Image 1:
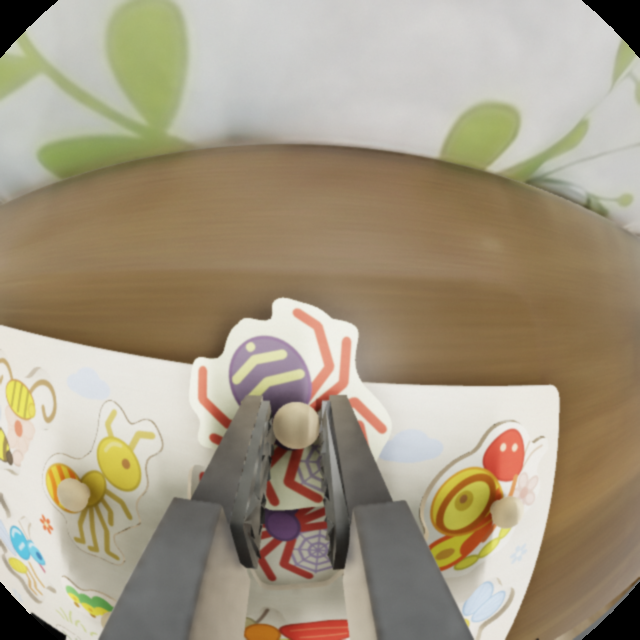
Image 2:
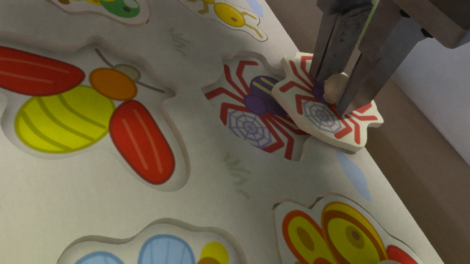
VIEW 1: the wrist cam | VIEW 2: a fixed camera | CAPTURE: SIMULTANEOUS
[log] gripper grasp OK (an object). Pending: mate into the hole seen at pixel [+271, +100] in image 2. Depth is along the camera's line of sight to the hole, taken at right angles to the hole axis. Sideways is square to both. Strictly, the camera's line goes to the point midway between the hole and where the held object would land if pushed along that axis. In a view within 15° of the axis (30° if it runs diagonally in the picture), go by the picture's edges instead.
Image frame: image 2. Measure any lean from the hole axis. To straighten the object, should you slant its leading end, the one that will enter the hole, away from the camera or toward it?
toward

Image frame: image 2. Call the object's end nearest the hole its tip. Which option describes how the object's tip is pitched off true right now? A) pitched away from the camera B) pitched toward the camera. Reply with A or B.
A

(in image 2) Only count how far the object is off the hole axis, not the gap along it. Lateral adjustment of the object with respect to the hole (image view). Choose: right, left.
Left

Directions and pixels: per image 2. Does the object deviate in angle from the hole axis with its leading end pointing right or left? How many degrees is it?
right, 2.8 deg

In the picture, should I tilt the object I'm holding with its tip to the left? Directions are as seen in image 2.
Yes

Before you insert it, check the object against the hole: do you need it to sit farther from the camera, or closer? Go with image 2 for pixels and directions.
Closer
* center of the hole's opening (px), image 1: (284, 514)
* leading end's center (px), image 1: (291, 407)
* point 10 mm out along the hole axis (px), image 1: (283, 526)
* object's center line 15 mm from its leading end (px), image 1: (288, 413)
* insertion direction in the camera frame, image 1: [-0.08, 0.27, 0.96]
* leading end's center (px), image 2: (327, 100)
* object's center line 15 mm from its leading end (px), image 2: (346, 78)
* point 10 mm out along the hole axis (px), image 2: (284, 84)
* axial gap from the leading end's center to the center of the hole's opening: 2.3 mm
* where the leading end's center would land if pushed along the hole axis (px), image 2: (324, 103)
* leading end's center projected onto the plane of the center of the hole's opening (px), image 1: (291, 407)

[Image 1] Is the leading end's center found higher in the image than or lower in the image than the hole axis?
higher

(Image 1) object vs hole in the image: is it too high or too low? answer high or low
high

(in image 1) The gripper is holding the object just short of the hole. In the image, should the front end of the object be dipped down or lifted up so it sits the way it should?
down

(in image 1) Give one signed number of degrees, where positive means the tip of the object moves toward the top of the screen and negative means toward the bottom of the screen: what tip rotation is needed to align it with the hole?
-3.4

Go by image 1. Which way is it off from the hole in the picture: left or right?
Right

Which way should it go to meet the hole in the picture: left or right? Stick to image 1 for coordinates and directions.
Left
